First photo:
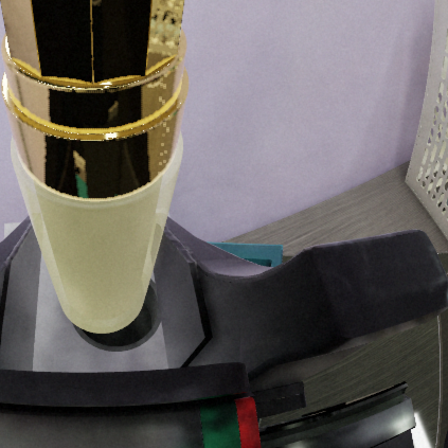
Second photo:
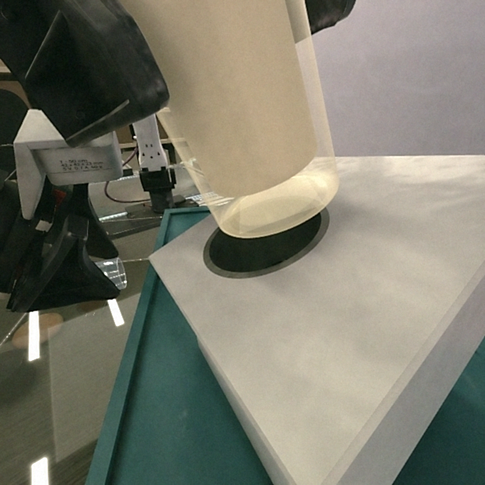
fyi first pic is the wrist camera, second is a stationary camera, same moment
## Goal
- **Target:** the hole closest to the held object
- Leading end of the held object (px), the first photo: (101, 293)
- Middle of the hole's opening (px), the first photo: (116, 306)
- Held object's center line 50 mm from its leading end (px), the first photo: (100, 250)
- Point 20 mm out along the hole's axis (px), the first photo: (116, 293)
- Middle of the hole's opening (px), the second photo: (261, 230)
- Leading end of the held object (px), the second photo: (275, 201)
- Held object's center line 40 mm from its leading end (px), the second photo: (224, 66)
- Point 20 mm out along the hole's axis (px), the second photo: (240, 181)
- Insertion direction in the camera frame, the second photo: [0.38, 0.76, 0.53]
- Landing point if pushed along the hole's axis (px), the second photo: (282, 222)
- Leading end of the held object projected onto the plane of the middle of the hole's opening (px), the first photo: (102, 299)

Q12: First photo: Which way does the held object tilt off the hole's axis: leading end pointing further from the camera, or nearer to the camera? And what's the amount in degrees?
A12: Further, 0.7 degrees

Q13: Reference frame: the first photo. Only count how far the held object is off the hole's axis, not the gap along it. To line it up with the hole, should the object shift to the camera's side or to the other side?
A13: the camera's side

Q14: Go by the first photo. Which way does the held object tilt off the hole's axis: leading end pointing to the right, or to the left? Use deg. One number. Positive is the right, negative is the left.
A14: -0.8

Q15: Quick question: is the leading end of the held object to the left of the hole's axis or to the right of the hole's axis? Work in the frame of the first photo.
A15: Left

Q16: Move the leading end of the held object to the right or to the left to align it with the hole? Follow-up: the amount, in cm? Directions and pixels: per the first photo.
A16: Right, 0.7 cm
